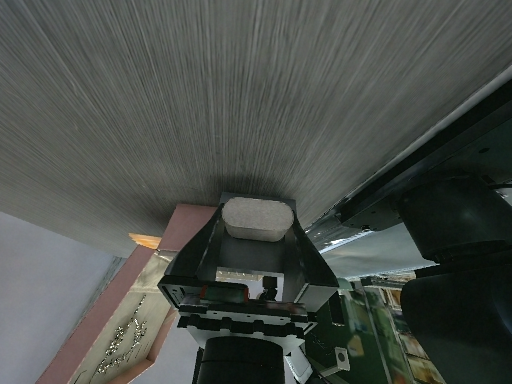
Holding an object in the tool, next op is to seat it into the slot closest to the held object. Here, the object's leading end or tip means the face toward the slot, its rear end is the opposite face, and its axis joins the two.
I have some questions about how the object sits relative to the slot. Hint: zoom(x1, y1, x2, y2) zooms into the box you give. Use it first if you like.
zoom(200, 160, 320, 280)
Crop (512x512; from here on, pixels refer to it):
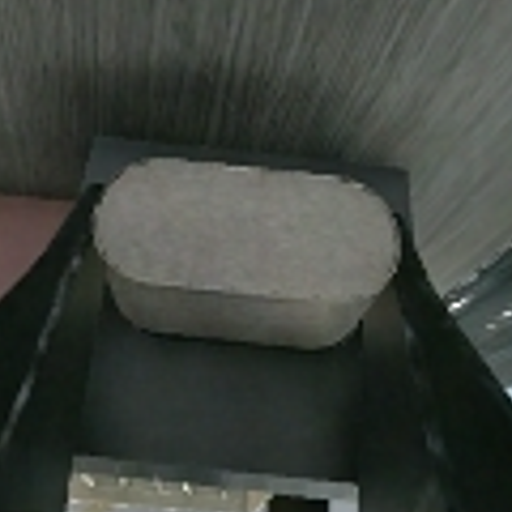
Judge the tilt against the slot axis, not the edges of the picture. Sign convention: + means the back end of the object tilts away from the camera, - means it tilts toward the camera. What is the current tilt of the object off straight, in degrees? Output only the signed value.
-4
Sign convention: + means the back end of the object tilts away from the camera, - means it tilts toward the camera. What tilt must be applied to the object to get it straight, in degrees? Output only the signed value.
+4
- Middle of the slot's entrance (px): (239, 290)
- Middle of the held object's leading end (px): (237, 285)
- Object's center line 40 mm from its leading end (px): (246, 230)
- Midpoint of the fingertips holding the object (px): (243, 235)
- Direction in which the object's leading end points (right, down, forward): [-0.05, 0.53, 0.85]
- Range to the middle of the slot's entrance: 19.6 cm
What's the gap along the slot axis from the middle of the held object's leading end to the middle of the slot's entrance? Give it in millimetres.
Can't tell exactly from this far: roughly 3 to 24 mm. A closer look would help.
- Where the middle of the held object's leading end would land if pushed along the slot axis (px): (235, 295)
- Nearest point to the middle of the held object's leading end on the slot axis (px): (241, 279)
